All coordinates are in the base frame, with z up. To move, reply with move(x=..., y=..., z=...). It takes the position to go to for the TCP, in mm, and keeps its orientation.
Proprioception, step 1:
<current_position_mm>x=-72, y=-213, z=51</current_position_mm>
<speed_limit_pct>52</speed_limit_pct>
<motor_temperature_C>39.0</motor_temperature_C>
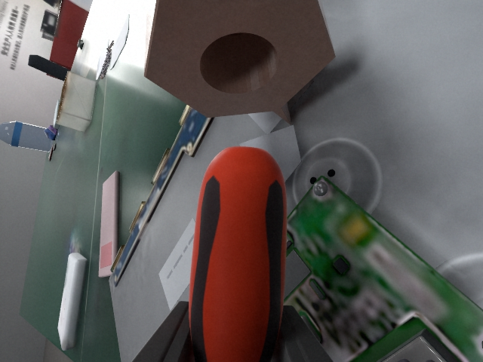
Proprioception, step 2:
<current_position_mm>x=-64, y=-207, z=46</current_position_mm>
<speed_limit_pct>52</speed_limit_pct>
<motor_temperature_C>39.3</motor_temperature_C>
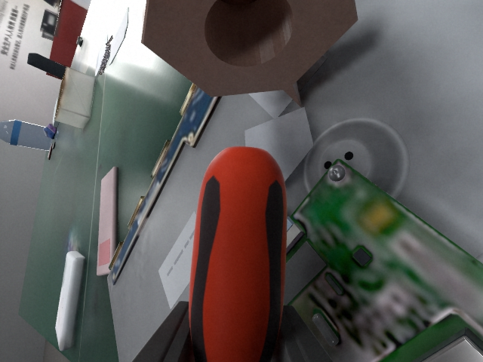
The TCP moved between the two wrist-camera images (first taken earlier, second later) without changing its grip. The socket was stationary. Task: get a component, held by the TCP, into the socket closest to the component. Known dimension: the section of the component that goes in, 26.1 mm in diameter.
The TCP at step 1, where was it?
x=-72, y=-213, z=51
